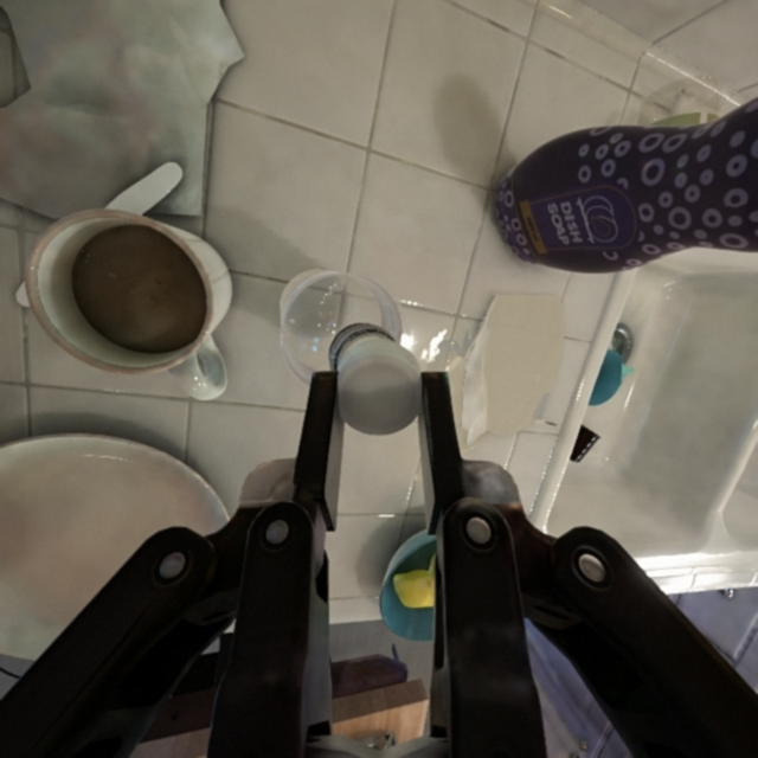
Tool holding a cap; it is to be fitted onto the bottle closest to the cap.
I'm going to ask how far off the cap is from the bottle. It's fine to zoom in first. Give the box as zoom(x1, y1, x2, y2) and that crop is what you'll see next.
zoom(290, 280, 450, 440)
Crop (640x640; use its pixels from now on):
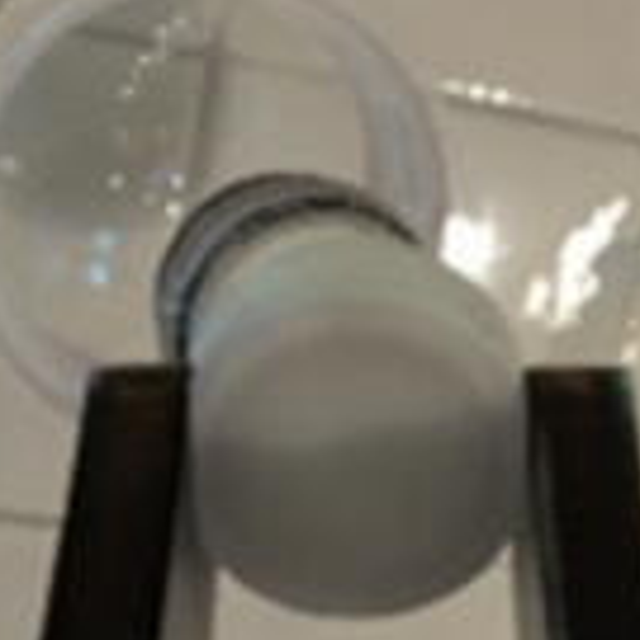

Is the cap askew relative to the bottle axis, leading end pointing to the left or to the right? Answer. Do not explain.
right

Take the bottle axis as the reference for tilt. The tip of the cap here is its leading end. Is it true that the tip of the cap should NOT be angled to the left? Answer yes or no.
no

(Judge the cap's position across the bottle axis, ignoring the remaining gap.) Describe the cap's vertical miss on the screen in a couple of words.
Too far up

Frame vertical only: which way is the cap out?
Toward the top

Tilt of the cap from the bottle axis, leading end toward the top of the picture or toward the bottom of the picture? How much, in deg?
5° up
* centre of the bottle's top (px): [326, 348]
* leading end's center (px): [354, 396]
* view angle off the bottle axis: 21°
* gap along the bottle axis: 19.6 mm
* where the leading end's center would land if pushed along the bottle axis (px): [297, 331]
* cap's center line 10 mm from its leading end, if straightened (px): [391, 438]
